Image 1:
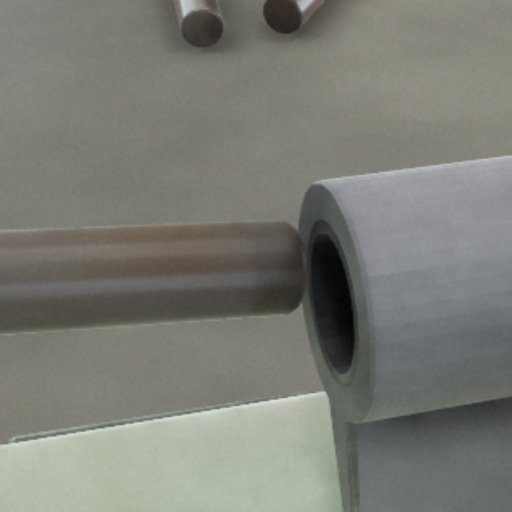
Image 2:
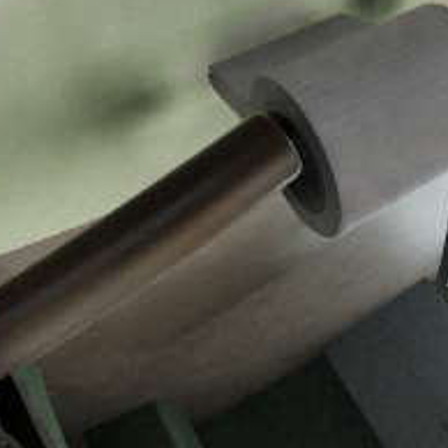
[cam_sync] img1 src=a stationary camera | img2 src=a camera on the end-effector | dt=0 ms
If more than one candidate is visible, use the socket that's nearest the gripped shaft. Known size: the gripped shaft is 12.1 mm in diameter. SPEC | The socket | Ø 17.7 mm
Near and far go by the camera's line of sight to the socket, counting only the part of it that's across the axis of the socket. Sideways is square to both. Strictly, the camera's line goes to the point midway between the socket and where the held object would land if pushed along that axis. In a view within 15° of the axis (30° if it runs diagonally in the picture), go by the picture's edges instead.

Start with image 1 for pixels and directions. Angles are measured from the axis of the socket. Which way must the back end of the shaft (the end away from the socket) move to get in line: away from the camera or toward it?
Away from the camera
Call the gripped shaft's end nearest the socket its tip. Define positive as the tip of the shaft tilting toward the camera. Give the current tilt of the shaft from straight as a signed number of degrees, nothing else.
-11
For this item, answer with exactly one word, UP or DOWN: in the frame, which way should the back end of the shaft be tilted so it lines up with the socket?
DOWN
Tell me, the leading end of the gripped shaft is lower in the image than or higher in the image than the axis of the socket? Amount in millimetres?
5.4 mm higher
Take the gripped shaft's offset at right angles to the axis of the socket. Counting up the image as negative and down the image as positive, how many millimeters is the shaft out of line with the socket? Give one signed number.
-5.4 mm
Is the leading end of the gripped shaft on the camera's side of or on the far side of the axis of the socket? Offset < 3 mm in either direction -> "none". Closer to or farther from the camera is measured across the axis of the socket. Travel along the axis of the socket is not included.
far side
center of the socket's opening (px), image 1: (331, 303)
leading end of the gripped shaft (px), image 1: (289, 267)
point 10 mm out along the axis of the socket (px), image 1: (254, 315)
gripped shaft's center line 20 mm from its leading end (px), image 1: (140, 275)
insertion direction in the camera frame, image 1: [0.94, -0.17, 0.28]
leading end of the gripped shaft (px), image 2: (278, 141)
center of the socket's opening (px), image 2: (291, 158)
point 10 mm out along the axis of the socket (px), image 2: (239, 182)
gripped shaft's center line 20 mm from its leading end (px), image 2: (174, 217)
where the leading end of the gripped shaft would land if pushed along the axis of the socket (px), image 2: (296, 133)
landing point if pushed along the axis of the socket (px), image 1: (313, 263)
